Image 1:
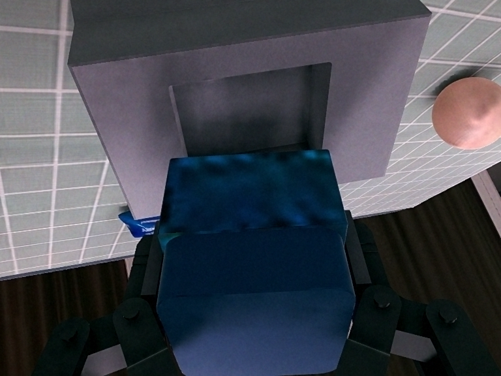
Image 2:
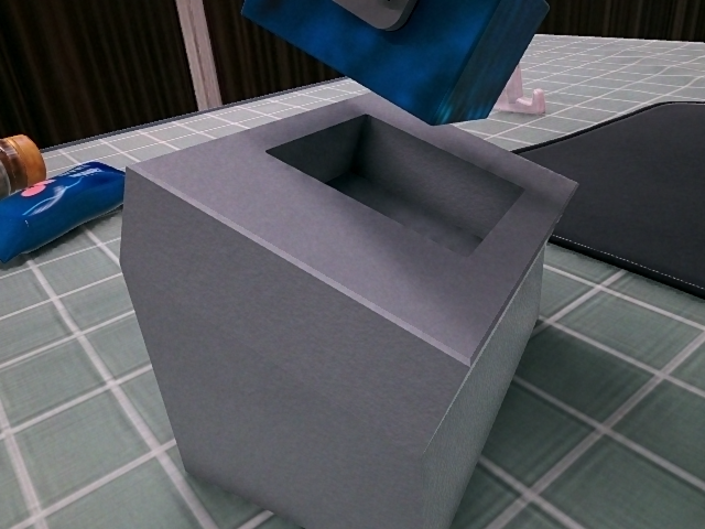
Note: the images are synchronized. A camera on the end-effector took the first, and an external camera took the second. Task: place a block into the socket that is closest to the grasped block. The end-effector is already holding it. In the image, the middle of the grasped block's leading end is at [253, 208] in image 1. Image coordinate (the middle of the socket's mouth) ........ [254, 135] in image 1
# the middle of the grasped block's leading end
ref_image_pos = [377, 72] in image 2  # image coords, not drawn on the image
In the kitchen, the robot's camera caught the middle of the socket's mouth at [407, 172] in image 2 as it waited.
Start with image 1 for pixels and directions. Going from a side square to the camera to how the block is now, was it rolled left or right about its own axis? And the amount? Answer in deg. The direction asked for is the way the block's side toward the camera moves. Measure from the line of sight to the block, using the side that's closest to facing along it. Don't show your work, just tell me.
1° left
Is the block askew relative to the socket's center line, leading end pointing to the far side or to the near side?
Far side
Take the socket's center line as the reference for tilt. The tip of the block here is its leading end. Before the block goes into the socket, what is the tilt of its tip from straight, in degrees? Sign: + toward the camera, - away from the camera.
-6°
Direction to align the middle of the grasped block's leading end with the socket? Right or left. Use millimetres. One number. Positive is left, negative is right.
-8.7
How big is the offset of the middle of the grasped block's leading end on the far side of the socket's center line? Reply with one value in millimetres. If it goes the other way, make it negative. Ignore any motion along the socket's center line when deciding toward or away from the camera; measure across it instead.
20.8
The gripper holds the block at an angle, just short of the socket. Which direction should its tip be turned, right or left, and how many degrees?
Left, 8 degrees
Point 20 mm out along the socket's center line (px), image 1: [263, 168]
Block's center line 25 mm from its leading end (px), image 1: [254, 253]
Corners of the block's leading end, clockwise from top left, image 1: [169, 157], [329, 148], [319, 248], [192, 254]
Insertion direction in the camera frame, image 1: [-0.18, -0.74, 0.65]
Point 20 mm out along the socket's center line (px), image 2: [429, 111]
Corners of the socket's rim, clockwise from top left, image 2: [263, 151], [366, 113], [526, 189], [467, 258]
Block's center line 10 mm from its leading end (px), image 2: [391, 40]
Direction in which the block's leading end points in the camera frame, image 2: [-0.42, 0.80, 0.43]
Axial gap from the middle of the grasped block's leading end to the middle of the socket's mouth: 22.4 mm
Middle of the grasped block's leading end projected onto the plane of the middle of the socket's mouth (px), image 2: [356, 139]
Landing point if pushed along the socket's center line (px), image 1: [244, 171]
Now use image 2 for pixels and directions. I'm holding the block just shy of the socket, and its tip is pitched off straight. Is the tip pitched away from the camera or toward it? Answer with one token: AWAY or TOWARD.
TOWARD
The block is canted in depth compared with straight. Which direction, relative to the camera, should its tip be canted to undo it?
Away from the camera
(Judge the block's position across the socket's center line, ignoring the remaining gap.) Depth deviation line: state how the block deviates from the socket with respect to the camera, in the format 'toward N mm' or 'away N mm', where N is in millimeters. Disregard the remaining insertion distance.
away 12.9 mm
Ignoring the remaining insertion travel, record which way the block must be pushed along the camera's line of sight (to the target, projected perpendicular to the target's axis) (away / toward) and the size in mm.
Toward, 12.9 mm
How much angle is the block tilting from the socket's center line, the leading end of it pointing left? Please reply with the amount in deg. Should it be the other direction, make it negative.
8
